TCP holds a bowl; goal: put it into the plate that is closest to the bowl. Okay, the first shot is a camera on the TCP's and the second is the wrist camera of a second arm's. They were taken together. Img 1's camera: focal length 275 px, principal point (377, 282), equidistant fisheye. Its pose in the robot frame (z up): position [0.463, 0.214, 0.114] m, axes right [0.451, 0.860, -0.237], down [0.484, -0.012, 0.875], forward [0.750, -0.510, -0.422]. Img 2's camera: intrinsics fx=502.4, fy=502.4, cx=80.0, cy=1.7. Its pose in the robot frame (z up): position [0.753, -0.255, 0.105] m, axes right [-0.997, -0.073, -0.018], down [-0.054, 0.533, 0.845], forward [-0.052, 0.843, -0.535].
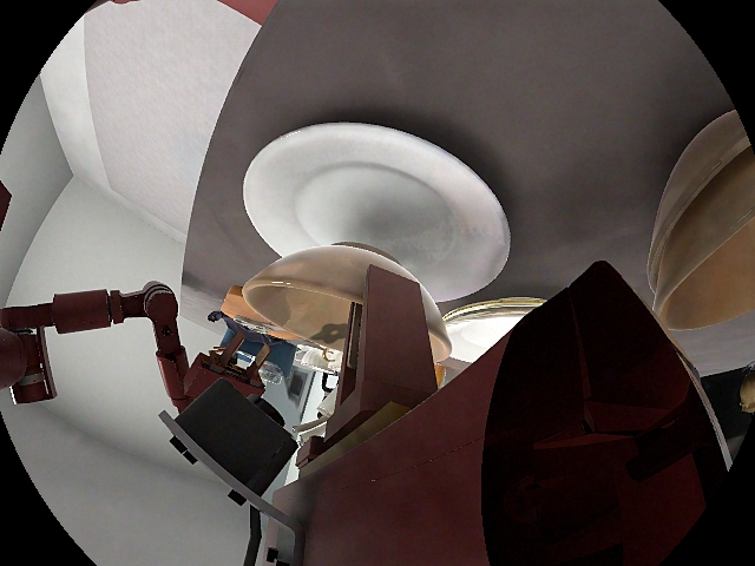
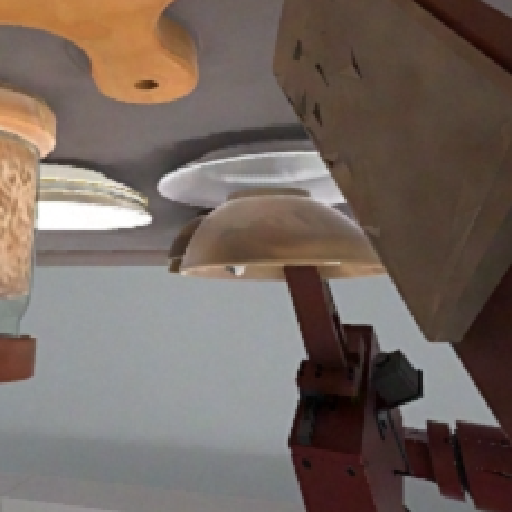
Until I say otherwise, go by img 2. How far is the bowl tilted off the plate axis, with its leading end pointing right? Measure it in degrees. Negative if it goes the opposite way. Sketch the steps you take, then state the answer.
Leading end at (267, 196)
30 mm back along its center line: (275, 242)
If it were straight, that would be at (275, 242)
The difference has a component of 0.1 px right
At about 1.55 px/mm, that's 0.1 / 1.55 = 0.1 mm
Its back end leans asin(0.1 / 30) = 0° that way
=> 0
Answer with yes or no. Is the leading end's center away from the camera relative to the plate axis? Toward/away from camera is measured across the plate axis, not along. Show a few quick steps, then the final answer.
Img 2: leading end at (267, 196), plate at (278, 187)
Img 1: leading end at (363, 267), plate at (367, 245)
Let g be the gap along the axis, d the offset away from img 2's camera, and s the offset to the right in img 2
s ≈ -8.4 mm
In img 2 it looks 5.8 mm out along the axis: 0.98 g + 0.2 d = 5.8
In img 1 it looks 15.1 mm out along the axis: 0.85 g - 0.47 d - 0.24 s = 15.1
Solving: g = 8.5 mm, d = -12.5 mm
=> No
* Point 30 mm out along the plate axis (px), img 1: (354, 286)
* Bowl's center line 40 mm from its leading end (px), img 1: (346, 321)
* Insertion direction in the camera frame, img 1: [0.24, -0.88, 0.42]
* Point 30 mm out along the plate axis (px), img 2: (286, 231)
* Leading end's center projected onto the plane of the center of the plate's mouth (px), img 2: (265, 183)
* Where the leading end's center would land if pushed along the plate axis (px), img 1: (366, 256)
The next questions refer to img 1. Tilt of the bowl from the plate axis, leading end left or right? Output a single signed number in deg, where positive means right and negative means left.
0
